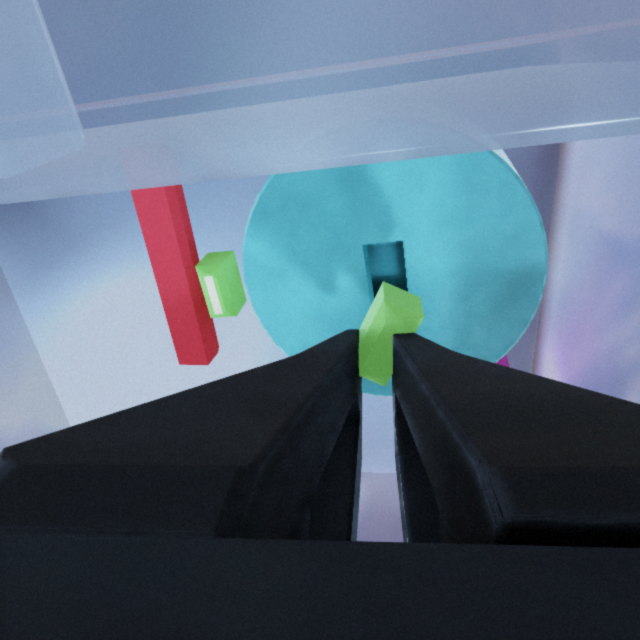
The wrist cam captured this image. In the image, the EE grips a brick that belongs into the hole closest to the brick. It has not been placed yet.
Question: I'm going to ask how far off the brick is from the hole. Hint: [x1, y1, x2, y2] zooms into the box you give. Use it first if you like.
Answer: [290, 190, 470, 370]
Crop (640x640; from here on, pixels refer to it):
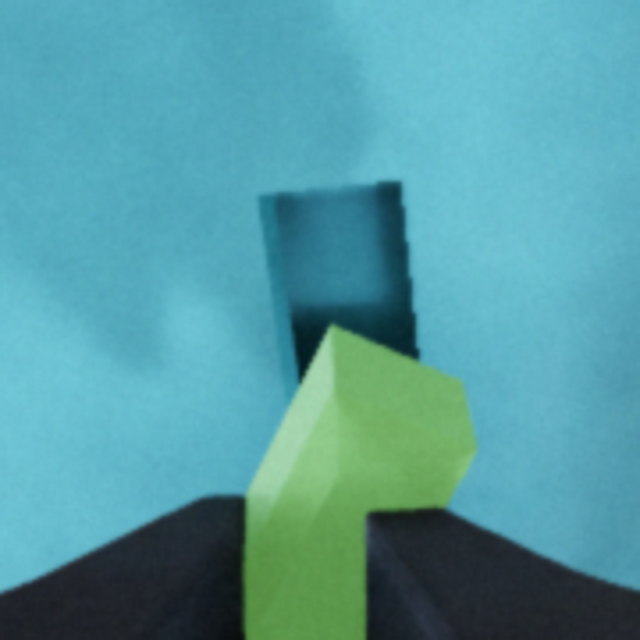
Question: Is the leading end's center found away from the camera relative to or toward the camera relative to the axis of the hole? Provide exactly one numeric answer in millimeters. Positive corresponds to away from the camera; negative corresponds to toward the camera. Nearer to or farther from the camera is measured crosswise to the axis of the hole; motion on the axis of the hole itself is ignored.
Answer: 4
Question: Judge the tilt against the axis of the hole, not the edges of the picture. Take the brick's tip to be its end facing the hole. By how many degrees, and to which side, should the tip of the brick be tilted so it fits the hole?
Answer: 4° to the right
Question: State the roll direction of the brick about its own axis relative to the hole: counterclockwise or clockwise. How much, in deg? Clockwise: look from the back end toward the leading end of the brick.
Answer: Clockwise, 32°
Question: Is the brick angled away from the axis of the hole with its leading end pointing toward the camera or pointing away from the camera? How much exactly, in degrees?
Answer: Away, 7°
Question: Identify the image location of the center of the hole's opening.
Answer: (343, 314)
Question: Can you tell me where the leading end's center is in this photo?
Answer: (333, 474)
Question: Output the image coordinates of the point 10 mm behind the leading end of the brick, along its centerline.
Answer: (336, 553)
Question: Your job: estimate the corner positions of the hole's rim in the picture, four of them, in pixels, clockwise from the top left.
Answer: (257, 195), (401, 180), (425, 428), (291, 437)
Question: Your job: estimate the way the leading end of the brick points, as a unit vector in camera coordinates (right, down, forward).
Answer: [0.10, -0.40, 0.91]
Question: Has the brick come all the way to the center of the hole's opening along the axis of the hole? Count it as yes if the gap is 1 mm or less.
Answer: No
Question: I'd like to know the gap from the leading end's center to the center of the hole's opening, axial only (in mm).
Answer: 13 mm
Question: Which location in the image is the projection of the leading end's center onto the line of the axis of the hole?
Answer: (329, 416)
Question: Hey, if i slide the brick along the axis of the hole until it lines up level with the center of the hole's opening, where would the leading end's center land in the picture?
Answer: (347, 368)
